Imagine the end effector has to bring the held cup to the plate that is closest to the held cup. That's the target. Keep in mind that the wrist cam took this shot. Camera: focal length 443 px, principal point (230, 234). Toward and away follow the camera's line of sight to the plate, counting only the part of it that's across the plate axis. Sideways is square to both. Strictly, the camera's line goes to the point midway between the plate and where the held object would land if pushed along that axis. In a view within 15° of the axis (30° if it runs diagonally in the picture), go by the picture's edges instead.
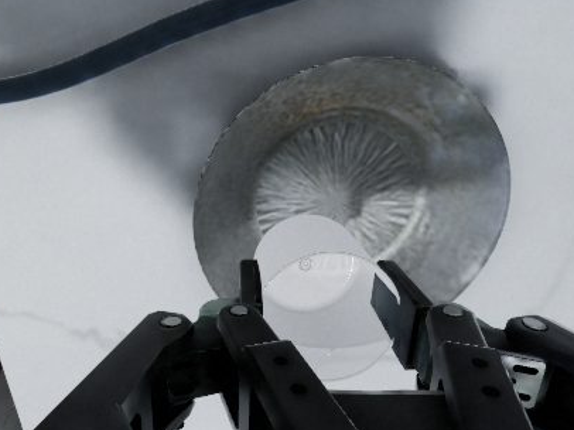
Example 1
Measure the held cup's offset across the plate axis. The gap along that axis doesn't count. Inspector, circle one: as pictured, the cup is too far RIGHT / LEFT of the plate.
Left
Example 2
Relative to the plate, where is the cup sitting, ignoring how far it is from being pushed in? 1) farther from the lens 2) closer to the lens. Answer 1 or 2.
1
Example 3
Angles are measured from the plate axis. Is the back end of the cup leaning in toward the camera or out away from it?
toward
